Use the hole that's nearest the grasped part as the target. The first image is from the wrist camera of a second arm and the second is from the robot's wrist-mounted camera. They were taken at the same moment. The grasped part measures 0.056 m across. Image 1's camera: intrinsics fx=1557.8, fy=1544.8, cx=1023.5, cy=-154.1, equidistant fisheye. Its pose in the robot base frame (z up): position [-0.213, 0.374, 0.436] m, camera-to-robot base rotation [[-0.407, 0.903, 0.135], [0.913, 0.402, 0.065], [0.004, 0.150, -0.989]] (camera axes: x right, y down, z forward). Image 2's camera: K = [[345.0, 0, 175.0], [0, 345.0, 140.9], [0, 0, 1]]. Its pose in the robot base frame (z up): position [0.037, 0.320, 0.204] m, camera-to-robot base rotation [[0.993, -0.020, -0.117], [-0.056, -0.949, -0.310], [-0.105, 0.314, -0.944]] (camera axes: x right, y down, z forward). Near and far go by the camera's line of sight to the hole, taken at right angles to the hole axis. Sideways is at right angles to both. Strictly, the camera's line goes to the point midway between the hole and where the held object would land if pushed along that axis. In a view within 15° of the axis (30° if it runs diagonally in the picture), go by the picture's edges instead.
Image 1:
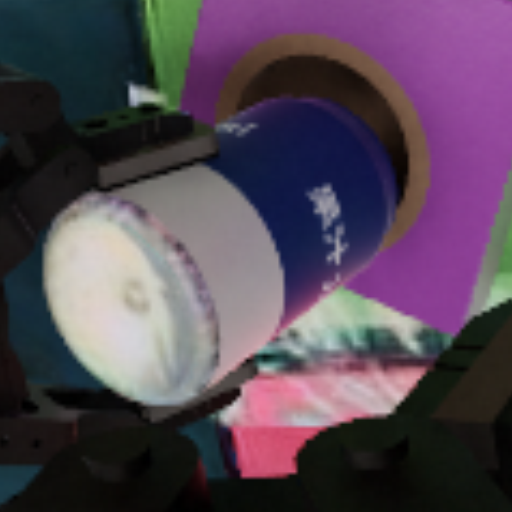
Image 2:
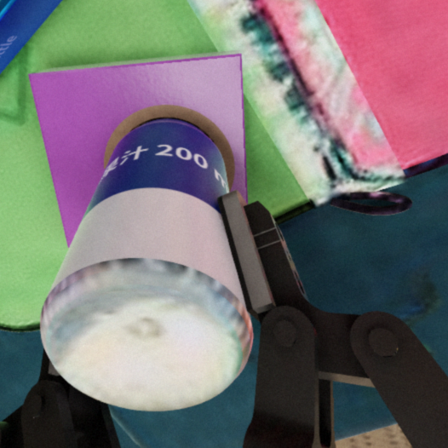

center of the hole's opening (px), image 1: (319, 149)
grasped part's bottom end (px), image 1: (326, 176)
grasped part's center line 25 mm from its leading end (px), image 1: (280, 206)
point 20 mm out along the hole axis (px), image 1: (291, 171)
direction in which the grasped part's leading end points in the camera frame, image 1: [0.13, -0.15, 0.98]
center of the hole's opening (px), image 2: (168, 169)
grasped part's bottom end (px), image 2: (168, 163)
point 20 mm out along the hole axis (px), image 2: (163, 185)
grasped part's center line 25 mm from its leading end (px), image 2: (165, 190)
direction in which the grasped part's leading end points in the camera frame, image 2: [0.05, -0.43, 0.90]
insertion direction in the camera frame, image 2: [0.10, -0.31, 0.94]
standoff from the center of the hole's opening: 10.0 mm
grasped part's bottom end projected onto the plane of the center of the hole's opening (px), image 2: (170, 156)
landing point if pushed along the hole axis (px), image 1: (339, 165)

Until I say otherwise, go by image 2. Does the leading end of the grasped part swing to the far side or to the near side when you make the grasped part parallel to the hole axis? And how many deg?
far side, 6°

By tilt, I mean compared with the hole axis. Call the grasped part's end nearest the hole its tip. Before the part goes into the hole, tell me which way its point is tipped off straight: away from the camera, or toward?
Toward

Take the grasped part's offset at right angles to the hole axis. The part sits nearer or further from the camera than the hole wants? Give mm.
Nearer, 7.8 mm.

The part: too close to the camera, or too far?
Too close
